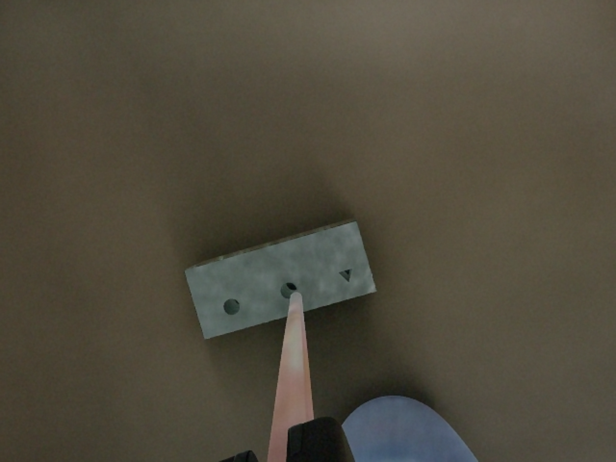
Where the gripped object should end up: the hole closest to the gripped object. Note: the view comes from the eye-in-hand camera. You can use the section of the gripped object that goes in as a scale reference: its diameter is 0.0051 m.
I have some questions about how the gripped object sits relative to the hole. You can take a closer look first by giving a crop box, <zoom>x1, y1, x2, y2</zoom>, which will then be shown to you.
<zoom>230, 250, 330, 350</zoom>
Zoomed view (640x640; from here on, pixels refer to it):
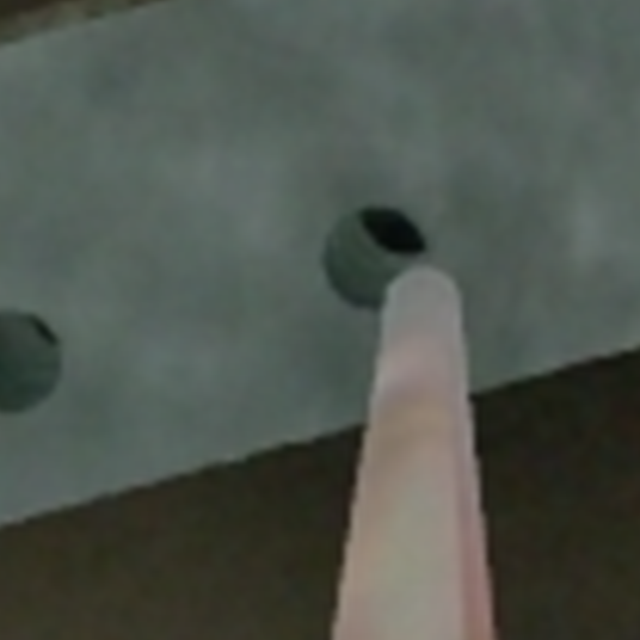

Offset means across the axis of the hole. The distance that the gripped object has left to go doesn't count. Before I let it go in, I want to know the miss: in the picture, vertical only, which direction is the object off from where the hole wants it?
Down

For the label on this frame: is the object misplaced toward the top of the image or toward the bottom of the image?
Bottom

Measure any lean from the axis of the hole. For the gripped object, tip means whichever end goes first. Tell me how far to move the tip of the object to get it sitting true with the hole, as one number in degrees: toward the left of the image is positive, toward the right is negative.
-4°

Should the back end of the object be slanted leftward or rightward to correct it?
It should be slanted leftward.

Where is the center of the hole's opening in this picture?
[374, 258]

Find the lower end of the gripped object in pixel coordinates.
[422, 299]

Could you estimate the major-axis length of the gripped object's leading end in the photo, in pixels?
70

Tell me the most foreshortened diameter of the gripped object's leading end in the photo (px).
69

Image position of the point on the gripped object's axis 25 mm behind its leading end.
[421, 358]

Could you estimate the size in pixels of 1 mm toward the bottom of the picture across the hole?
14.9

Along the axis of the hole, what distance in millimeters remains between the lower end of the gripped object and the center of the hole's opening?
Can't tell exactly from nearly end-on: about 0 to 15 mm. A side view would settle it.

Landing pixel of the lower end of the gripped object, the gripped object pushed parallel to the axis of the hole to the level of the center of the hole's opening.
[431, 283]

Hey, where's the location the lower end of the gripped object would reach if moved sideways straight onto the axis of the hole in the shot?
[364, 274]

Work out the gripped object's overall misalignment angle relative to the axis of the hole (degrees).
4
